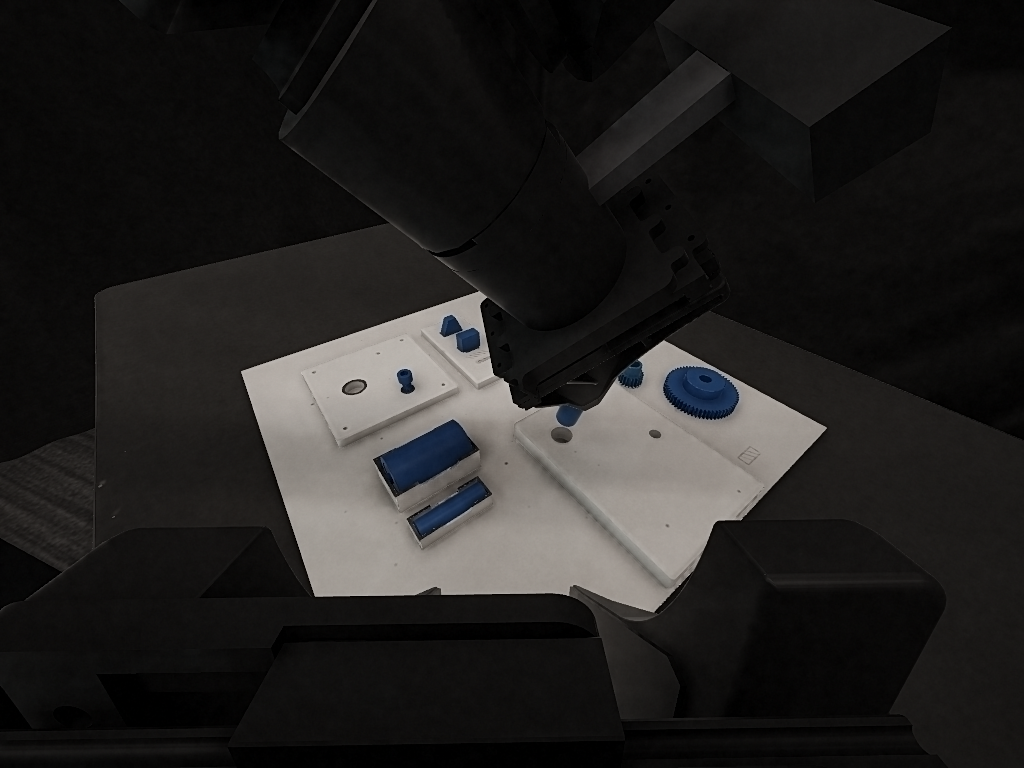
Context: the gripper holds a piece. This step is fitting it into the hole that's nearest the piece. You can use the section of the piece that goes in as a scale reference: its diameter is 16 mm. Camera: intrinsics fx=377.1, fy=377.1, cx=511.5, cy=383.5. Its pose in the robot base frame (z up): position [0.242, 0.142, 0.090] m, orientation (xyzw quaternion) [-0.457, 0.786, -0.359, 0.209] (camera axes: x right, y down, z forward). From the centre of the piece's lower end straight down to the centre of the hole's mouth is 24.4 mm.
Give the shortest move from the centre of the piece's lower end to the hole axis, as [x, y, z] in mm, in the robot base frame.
[4.8, -1.7, 0.0]
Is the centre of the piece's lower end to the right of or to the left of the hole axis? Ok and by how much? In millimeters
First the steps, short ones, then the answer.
Bottom at (566, 417), hole at (561, 434)
Gap along the axis ≈ 24.4 mm
Pushed straight in, it lands at (563, 439)
Its miss has a component of 2.4 px to the right
Scale that way ≈ 1.3 px/mm
Offset = 2.4 / 1.3 = 1.8 mm
So: Right, 1.8 mm
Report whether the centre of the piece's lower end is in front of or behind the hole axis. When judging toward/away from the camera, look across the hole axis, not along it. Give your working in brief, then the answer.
Bottom at (566, 417), hole at (561, 434)
Gap along the axis ≈ 24.4 mm
Pushed straight in, it lands at (563, 439)
Its miss has a component of 4.6 px toward the viewer
Scale that way ≈ 0.97 px/mm
Offset = 4.6 / 0.97 = 4.7 mm
So: In front
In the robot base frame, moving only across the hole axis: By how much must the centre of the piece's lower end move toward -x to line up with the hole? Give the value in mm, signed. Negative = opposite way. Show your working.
Move to the right ≈ -1.9 mm, along [-0.66, -0.75, 0.00]
Move away from the viewer ≈ 4.7 mm, along [0.75, -0.66, 0.00]
x: -1.9 × -0.66 + 4.7 × 0.75 = 4.8 mm
So: -4.8
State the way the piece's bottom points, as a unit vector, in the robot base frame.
[0.28, 0.03, -0.96]
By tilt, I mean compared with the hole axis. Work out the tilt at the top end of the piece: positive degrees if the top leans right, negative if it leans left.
+12°
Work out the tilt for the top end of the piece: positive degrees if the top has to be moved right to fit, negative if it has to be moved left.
-12°
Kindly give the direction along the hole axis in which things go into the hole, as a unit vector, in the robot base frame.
[0.00, 0.00, -1.00]
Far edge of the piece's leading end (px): (568, 408)
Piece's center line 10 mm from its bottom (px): (570, 410)
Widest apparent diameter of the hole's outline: 22 px
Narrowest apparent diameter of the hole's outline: 16 px
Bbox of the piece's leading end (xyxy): [555, 408, 577, 427]
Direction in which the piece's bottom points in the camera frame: [-0.16, 0.58, 0.80]
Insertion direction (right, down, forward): [0.00, 0.76, 0.65]
